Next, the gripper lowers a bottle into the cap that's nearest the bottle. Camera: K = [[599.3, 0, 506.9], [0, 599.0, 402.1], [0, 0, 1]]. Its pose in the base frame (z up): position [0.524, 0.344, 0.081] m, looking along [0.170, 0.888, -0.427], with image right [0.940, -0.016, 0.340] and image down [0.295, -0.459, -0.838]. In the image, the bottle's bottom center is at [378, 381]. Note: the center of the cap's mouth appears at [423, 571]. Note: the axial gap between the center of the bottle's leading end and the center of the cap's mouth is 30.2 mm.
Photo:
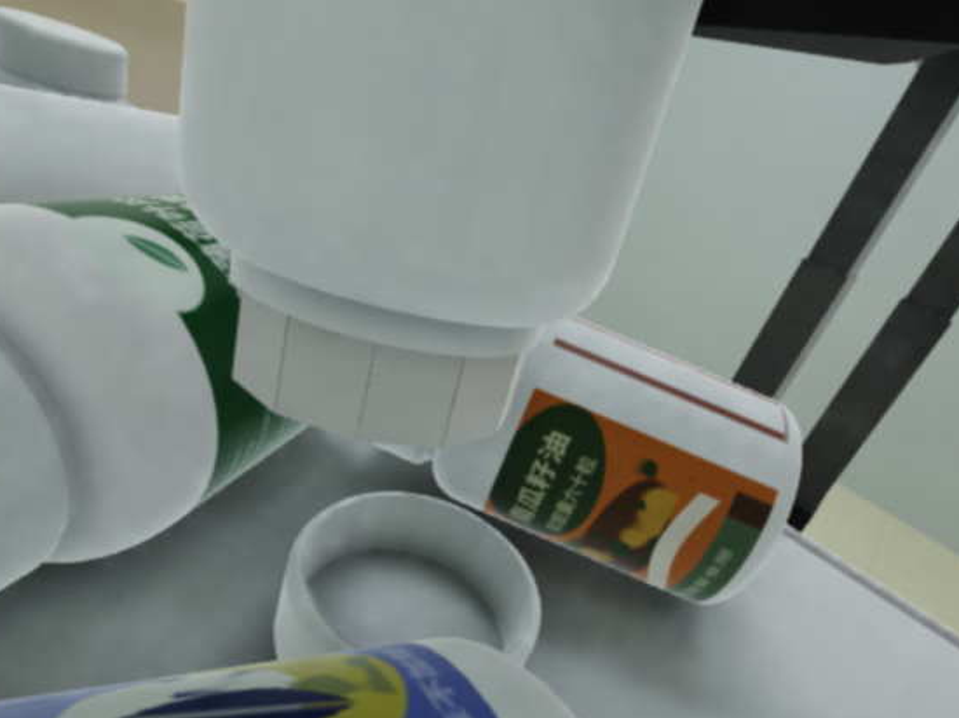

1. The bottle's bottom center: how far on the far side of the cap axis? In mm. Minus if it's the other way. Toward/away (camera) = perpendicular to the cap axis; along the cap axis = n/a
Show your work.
Bottom at [378, 381], cap at [423, 571]
Gap along the axis ≈ 30.2 mm
Pushed straight in, it lands at [327, 555]
Its miss has a component of 13.2 px nearer to the camera
Scale that way ≈ 4.77 px/mm
Offset = 13.2 / 4.77 = 2.8 mm
Answer: -2.8
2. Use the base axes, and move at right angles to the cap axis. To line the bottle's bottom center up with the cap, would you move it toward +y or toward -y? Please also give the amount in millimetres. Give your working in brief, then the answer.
Move to the right ≈ 14.5 mm, along [1.00, -0.06, 0.00]
Move further from the camera ≈ 2.8 mm, along [0.06, 1.00, 0.00]
y: 14.5 × -0.06 + 2.8 × 1.0 = 1.9 mm
Answer: +y, 1.9 mm
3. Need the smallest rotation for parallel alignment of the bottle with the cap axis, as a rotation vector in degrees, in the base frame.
[6, 4, 0]
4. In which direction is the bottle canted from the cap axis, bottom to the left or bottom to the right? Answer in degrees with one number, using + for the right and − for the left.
5
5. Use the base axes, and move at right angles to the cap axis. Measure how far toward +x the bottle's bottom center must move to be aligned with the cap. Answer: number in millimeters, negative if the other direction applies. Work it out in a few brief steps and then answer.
Move to the right ≈ 14.5 mm, along [1.00, -0.06, 0.00]
Move further from the camera ≈ 2.8 mm, along [0.06, 1.00, 0.00]
x: 14.5 × 1.0 + 2.8 × 0.06 = 14.7 mm
Answer: 14.7
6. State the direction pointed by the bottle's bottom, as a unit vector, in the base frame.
[0.08, -0.10, -0.99]
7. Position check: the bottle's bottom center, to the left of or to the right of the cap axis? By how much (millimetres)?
left, 14.5 mm
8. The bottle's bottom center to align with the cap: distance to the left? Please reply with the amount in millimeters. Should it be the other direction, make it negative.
-14.5
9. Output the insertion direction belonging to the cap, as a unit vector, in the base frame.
[0.00, 0.00, -1.00]
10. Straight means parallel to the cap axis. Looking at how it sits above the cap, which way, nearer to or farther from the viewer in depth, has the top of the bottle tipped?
Away from the viewer
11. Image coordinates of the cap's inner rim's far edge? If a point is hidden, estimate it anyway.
[439, 502]
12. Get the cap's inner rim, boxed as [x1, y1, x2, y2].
[304, 495, 530, 672]
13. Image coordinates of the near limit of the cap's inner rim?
[401, 668]
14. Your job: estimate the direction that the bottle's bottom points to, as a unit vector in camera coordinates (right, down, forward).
[-0.26, 0.90, 0.35]
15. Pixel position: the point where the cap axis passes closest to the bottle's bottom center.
[487, 408]
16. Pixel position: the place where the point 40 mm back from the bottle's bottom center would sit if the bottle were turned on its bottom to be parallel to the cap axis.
[479, 31]
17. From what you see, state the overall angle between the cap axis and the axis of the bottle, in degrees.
7°
